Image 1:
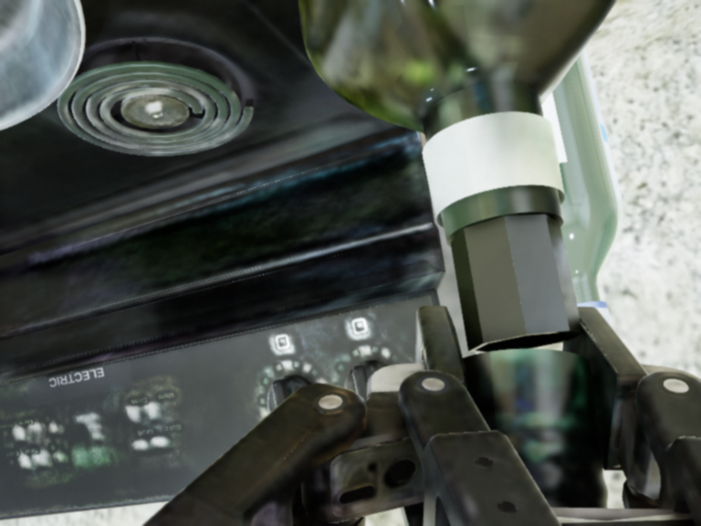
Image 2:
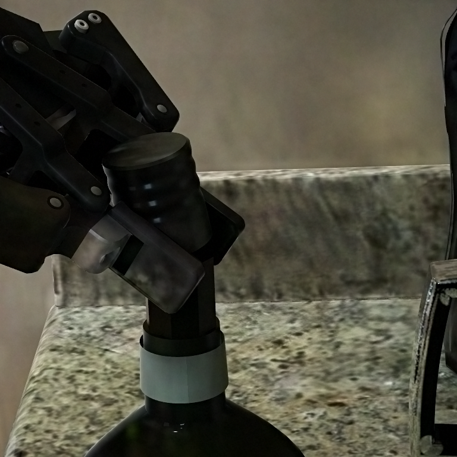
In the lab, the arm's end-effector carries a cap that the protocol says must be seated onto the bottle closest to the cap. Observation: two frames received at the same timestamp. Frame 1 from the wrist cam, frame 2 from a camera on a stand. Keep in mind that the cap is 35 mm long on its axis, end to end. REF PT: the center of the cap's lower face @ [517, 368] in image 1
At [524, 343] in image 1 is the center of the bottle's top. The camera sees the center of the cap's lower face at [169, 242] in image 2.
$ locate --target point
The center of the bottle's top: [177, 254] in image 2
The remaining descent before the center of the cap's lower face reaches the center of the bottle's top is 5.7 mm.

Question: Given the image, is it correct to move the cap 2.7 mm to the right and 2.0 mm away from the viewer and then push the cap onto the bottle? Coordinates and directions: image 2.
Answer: Not yet. Tilt the cap's rear end 11° to the right and 3° away from the viewer, pivoting on its leading end. Then make that move, and guide it straight on.
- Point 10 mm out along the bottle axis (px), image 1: [533, 387]
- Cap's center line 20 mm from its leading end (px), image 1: [525, 462]
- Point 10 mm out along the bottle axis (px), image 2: [176, 228]
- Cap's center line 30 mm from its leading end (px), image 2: [148, 163]
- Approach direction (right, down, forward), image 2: [0.04, 0.94, 0.34]
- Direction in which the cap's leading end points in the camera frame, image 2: [0.22, 0.90, 0.39]
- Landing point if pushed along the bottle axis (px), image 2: [170, 257]
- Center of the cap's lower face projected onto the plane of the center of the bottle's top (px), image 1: [512, 343]

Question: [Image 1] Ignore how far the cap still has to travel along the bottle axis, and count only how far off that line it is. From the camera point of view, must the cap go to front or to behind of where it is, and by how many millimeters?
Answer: To behind, 2.1 mm

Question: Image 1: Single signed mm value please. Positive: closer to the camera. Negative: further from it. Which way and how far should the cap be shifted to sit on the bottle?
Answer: -2.1
